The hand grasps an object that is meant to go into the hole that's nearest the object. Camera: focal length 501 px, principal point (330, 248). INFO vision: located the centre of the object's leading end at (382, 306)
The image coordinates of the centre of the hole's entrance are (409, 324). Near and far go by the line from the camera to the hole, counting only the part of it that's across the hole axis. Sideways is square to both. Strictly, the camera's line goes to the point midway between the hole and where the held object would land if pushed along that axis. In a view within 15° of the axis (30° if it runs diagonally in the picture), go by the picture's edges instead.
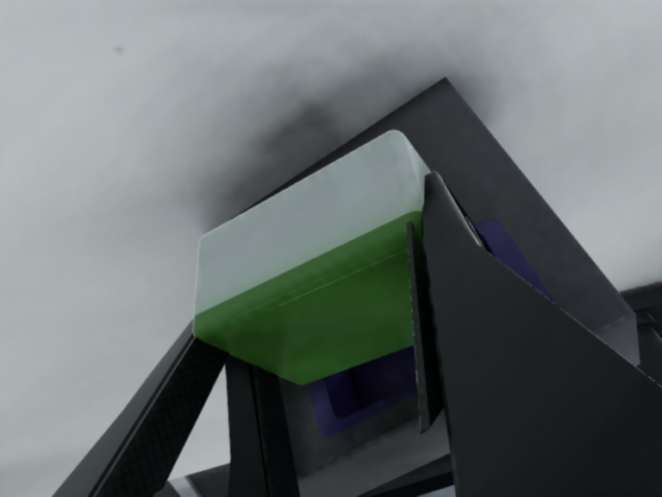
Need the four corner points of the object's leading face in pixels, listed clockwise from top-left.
(294, 298), (468, 220), (501, 316), (300, 388)

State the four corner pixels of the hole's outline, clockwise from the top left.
(308, 328), (480, 230), (538, 319), (336, 422)

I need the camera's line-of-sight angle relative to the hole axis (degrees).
29 deg

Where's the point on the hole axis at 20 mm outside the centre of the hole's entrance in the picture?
(376, 293)

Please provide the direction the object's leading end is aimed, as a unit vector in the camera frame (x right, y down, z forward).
[0.55, 0.45, 0.70]

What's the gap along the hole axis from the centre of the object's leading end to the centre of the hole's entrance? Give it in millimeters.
8.1 mm

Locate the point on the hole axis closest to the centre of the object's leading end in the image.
(397, 312)

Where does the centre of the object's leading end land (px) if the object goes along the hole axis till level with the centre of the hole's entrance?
(395, 318)

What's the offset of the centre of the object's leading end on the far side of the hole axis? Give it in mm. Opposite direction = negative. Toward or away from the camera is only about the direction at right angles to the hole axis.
+4.2

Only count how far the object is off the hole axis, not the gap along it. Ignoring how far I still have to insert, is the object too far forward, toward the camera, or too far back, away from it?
It's too far back.

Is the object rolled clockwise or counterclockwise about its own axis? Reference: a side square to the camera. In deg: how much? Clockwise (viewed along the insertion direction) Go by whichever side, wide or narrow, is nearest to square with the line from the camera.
Clockwise, 36 deg

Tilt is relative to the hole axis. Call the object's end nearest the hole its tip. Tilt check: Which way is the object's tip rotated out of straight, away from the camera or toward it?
The tip is rotated 4° toward the camera.

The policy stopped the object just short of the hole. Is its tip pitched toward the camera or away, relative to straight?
Its tip is pitched toward the camera.

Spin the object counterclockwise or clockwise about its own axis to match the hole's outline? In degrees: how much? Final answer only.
Counterclockwise, 10 deg

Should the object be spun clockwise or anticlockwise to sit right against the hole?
anticlockwise
